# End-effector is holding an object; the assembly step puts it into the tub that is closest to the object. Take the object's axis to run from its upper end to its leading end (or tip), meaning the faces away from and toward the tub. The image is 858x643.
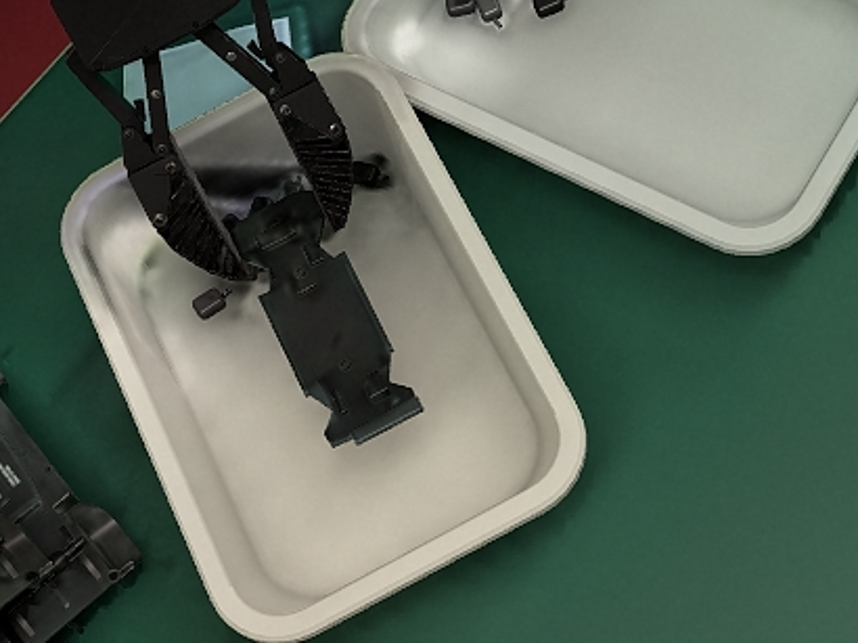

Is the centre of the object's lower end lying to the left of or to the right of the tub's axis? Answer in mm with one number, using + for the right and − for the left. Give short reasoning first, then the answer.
Leading end at (323, 318), tub at (307, 324)
Gap along the axis ≈ 8.9 mm
Pushed straight in, it lands at (328, 325)
Its miss has a component of 20.6 px to the right
Scale that way ≈ 2.06 px/mm
Offset = 20.6 / 2.06 = 10.0 mm
Answer: 10.0
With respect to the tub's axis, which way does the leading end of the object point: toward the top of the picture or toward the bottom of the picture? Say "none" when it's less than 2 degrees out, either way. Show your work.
Leading end at (323, 318)
10 mm back along its center line: (317, 309)
If it were straight, that would be at (317, 310)
The difference has a component of 0.2 px toward the top of the picture
At about 1.99 px/mm, that's 0.2 / 1.99 = 0.1 mm
Its upper end leans asin(0.1 / 10) = 1° that way, so its leading end points toward the bottom of the picture
Answer: none
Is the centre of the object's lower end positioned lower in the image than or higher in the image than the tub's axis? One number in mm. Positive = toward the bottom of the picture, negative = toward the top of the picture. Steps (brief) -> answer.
Leading end at (323, 318), tub at (307, 324)
Gap along the axis ≈ 8.9 mm
Pushed straight in, it lands at (328, 325)
Its miss has a component of 2.4 px toward the bottom of the picture
Scale that way ≈ 1.96 px/mm
Offset = 2.4 / 1.96 = 1.2 mm
Answer: 1.2
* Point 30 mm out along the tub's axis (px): (290, 299)
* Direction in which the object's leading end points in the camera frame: [0.19, 0.43, 0.88]
